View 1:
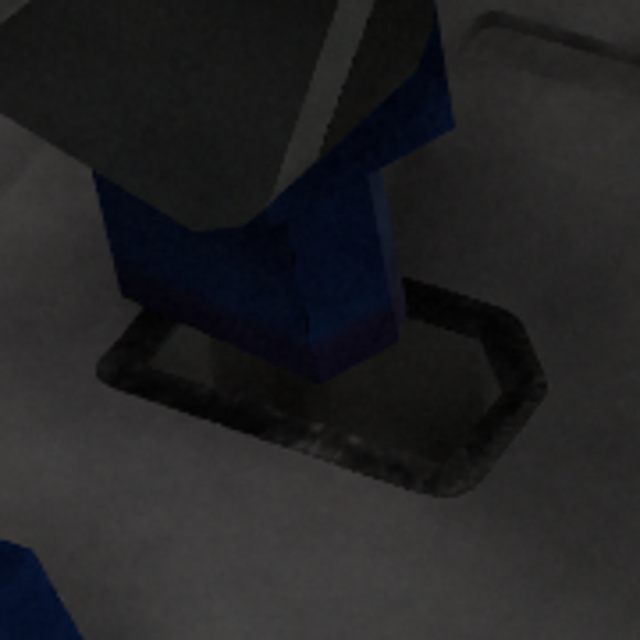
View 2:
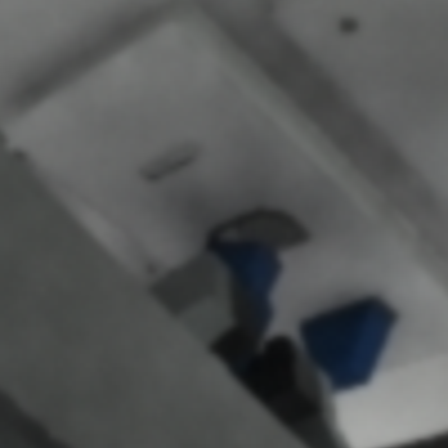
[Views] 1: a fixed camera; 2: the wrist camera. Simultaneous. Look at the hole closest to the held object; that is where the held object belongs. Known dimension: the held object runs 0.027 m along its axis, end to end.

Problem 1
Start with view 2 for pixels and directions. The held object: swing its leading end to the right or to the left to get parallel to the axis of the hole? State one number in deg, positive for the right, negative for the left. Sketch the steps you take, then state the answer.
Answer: Leading end at (241, 252)
10 mm back along its center line: (224, 287)
If it were straight, that would be at (236, 289)
The difference has a component of 11.5 px to the left
At about 4.7 px/mm, that's 11.5 / 4.7 = 2.4 mm
Its tail end leans asin(2.4 / 10) = 14° that way, so its leading end points to the right
Answer: -14
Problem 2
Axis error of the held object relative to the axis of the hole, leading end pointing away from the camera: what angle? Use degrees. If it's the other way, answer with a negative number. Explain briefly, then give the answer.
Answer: If it were straight, the held object would be seen about 52° from end-on
It's seen about 55° from end-on
Its tail end leans 55 - 52 = 3° further from the camera, so its leading end points nearer to the camera
Answer: -3
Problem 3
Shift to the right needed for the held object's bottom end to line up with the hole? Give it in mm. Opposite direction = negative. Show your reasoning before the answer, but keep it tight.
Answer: Leading end at (241, 252), hole at (253, 237)
Gap along the axis ≈ 2.6 mm
Pushed straight in, it lands at (243, 243)
Its miss has a component of 9.6 px to the left
Scale that way ≈ 4.55 px/mm
Offset = 9.6 / 4.55 = 2.1 mm
Answer: 2.1
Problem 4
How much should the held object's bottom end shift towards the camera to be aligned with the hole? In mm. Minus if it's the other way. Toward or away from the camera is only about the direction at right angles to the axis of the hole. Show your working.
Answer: View 2: leading end at (241, 252), hole at (253, 237)
View 1: leading end at (275, 309), hole at (336, 357)
Let g be the gap along the axis, d the offset away from view 2's camera, and s the offset to the right in view 2
s ≈ -2.1 mm
In view 2 it looks 3.6 mm out along the axis: 0.78 g + 0.63 d = 3.6
In view 1 it looks -3.0 mm across the axis (right is positive): -0.98 d + 0.19 s = -3.0
Solving: g = 2.5 mm, d = 2.7 mm
Answer: 2.7
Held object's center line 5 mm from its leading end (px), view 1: (258, 229)
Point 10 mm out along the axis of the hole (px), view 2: (248, 273)
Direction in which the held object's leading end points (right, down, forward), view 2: [0.33, -0.73, 0.60]
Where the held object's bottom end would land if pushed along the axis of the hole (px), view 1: (279, 344)
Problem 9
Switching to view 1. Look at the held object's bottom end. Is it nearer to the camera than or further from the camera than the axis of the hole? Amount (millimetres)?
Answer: 1.6 mm further
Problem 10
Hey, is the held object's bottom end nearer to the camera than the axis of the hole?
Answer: No
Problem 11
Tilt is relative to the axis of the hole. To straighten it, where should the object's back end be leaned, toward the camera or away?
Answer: It should be leaned toward the camera.
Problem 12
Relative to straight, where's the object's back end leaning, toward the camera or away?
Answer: It's leaning away from the camera.
